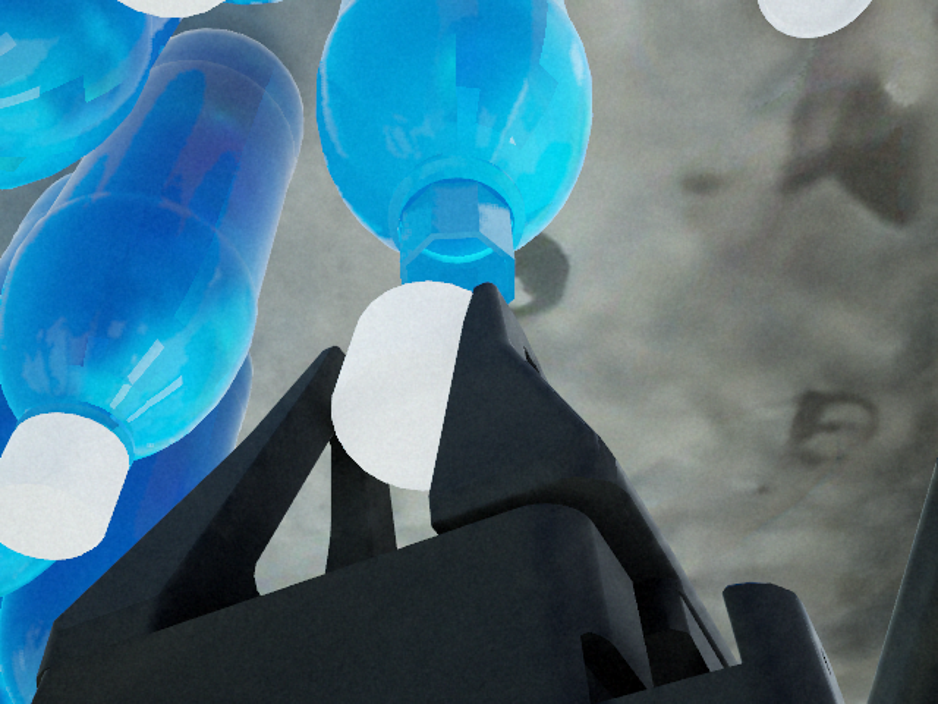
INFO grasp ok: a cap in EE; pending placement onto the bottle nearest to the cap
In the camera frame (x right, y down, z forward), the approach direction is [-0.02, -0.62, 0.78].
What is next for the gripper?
Swing the cap's tail end 5° right and 9° away from the camera, pivoting on its leading end. Shift the cap 5 mm right and 2 mm towards the camera. Then slide it straight on.
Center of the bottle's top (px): (458, 281)
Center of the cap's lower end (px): (431, 353)
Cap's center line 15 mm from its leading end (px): (424, 395)
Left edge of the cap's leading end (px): (352, 350)
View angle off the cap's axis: 30°
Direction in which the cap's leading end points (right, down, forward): [0.06, -0.49, 0.87]
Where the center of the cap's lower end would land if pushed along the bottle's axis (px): (432, 289)
